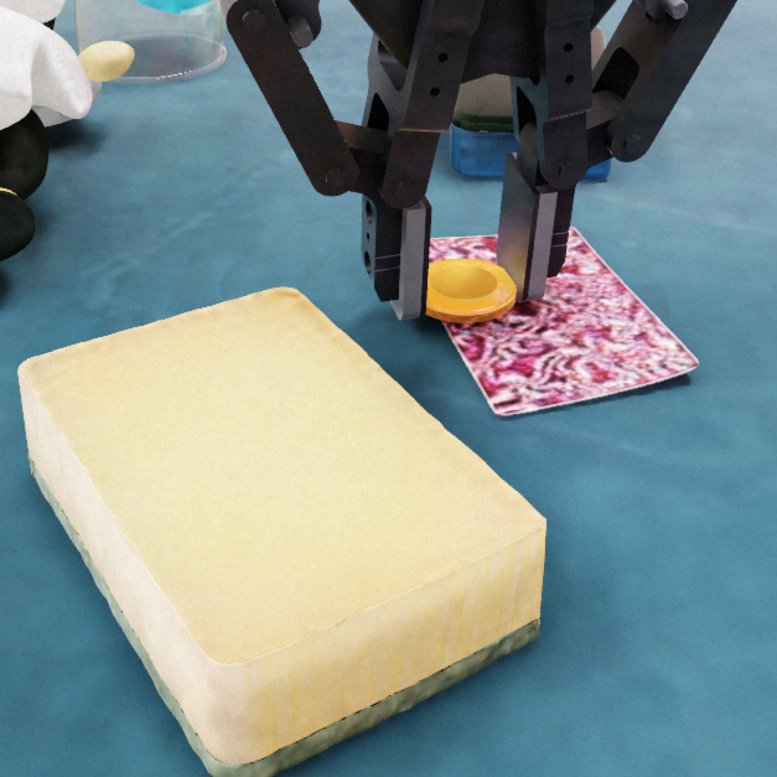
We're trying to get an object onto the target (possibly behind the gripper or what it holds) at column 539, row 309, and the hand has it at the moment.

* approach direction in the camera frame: [-0.03, 0.91, 0.41]
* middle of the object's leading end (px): (463, 298)

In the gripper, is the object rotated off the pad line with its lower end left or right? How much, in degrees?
0°
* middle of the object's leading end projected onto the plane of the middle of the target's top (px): (463, 307)

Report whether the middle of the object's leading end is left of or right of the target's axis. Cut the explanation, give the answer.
left
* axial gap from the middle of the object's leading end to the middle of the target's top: 2.9 mm
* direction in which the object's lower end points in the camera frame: [-0.04, 0.91, 0.41]
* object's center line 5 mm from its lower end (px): (463, 282)
